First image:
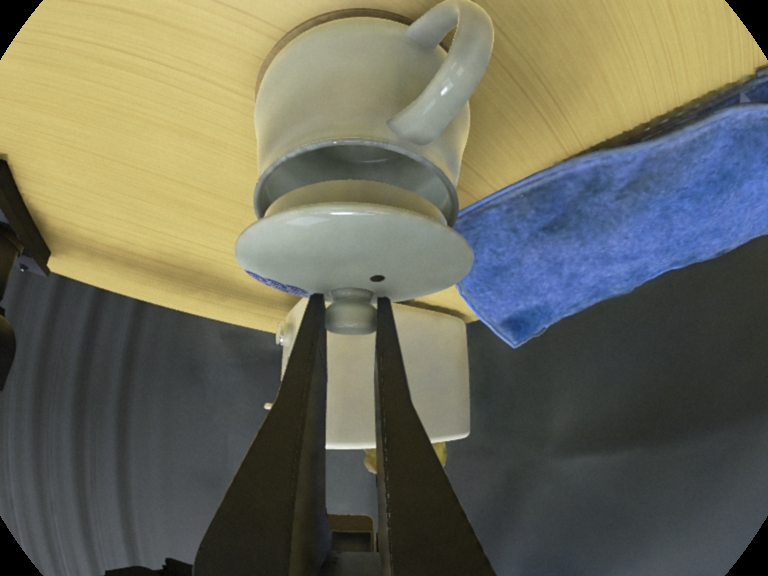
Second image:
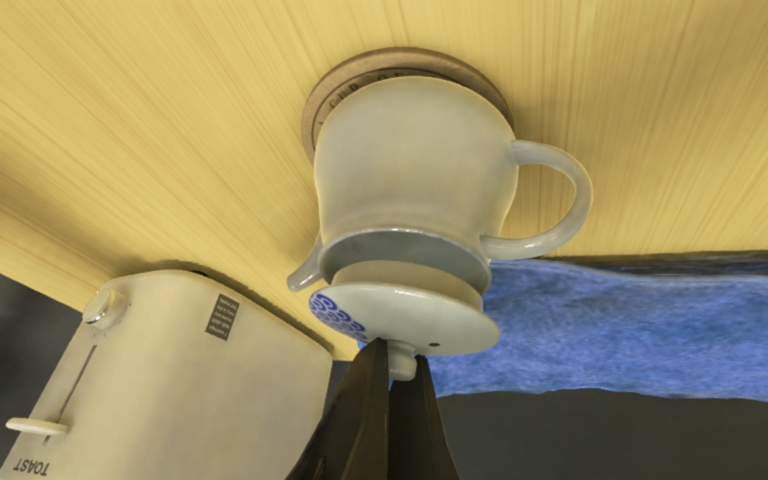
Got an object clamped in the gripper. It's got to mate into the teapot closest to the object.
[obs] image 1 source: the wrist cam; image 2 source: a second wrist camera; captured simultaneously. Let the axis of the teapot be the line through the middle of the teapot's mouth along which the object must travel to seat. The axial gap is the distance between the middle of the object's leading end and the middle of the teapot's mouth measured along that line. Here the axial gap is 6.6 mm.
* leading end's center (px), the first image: (355, 232)
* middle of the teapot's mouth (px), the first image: (355, 219)
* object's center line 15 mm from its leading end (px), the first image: (352, 283)
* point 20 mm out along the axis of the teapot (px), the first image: (351, 279)
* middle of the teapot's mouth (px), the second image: (402, 278)
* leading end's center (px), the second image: (406, 293)
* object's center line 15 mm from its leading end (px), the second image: (399, 335)
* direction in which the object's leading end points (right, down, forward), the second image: [0.18, -0.86, 0.48]
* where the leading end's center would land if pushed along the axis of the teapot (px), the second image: (408, 276)
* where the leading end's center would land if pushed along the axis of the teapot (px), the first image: (356, 213)
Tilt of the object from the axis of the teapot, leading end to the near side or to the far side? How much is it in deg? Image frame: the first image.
5.5° to the near side
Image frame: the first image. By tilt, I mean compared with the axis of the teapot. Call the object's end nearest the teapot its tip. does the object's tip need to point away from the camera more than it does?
yes
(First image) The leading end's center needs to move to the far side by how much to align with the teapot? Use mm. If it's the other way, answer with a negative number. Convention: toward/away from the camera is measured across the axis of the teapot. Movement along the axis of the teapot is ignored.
3
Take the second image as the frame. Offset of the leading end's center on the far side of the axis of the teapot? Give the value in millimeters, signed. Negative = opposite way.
-2
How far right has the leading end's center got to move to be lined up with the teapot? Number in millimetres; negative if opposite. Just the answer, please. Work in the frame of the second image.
-2
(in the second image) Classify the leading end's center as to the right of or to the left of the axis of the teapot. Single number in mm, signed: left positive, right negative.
-2
